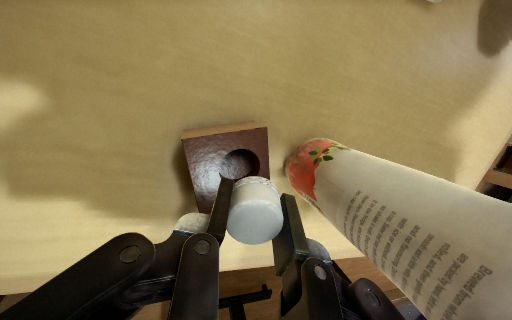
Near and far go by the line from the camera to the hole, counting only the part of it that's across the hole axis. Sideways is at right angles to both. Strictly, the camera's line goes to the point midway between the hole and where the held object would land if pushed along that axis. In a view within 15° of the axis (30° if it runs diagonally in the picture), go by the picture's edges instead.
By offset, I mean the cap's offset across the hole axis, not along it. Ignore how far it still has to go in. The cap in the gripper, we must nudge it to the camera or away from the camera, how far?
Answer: To the camera, 5 mm.

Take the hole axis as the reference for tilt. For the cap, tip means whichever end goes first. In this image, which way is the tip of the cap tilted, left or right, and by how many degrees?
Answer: Right, 15 degrees

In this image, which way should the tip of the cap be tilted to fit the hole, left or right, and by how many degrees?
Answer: Left, 15 degrees

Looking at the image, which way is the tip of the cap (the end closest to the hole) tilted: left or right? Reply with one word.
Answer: right
